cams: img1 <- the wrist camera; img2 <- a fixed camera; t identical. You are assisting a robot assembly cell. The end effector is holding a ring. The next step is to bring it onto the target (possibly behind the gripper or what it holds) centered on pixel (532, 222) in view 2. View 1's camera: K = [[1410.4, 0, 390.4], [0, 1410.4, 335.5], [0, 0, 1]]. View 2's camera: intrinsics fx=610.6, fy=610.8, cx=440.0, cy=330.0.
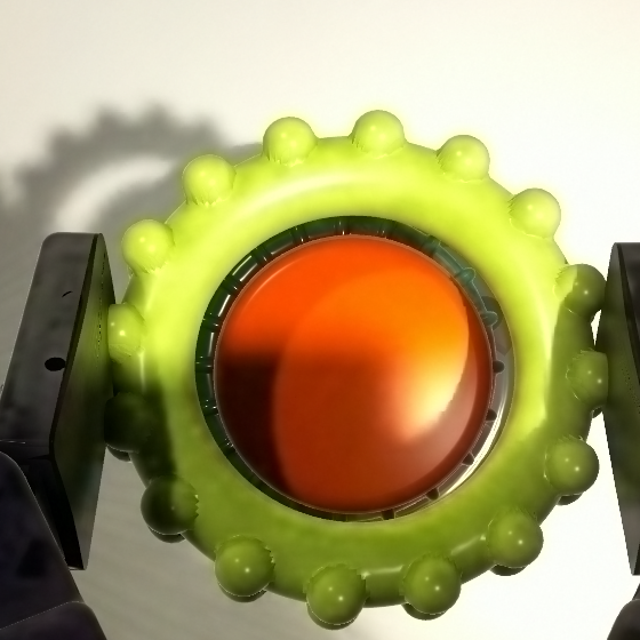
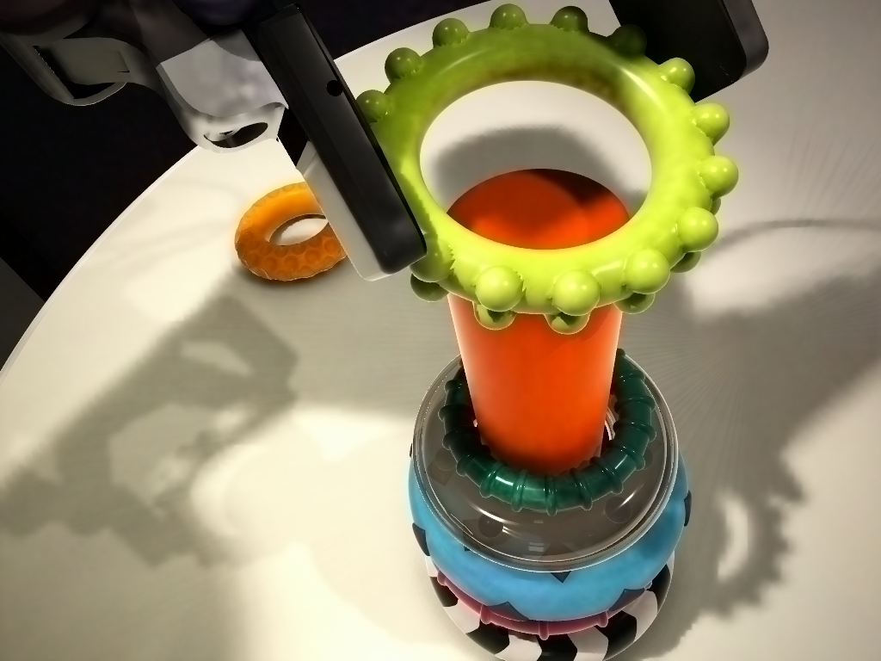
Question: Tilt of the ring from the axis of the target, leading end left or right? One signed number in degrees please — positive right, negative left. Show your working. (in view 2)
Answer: Leading end at (530, 182)
10 mm back along its center line: (536, 145)
If it were straight, that would be at (528, 138)
The difference has a component of 8.3 px right
At about 5.7 px/mm, that's 8.3 / 5.7 = 1.5 mm
Its rear end leans asin(1.5 / 10) = 9° that way, so its leading end points left
Answer: -9

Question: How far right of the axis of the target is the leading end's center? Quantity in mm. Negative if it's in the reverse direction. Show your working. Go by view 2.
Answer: Leading end at (530, 182), target at (532, 222)
Gap along the axis ≈ 10.1 mm
Pushed straight on, it lands at (531, 222)
Its miss has a component of 0.6 px left
Scale that way ≈ 4.95 px/mm
Offset = 0.6 / 4.95 = 0.1 mm
Answer: -0.1

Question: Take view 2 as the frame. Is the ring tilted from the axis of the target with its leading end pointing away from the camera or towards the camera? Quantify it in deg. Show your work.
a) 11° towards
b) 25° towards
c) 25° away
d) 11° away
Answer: If it were straight, the ring would be seen about 51° from end-on
It's seen about 40° from end-on
Its rear end leans 51 - 40 = 11° towards the camera, so its leading end points away from the camera
Answer: d

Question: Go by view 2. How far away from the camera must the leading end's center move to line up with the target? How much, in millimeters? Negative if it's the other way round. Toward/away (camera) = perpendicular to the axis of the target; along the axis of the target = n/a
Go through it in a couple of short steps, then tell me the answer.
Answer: Leading end at (530, 182), target at (532, 222)
Gap along the axis ≈ 10.1 mm
Pushed straight on, it lands at (531, 222)
Its miss has a component of 0.3 px away from the camera
Scale that way ≈ 3.34 px/mm
Offset = 0.3 / 3.34 = 0.1 mm
Answer: -0.1
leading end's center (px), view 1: (354, 377)
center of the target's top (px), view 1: (353, 374)
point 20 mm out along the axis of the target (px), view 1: (355, 378)
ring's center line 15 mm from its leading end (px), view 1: (357, 350)
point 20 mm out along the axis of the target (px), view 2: (528, 138)
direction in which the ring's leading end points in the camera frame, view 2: [0.01, 0.43, 0.90]
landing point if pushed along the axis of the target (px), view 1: (354, 375)
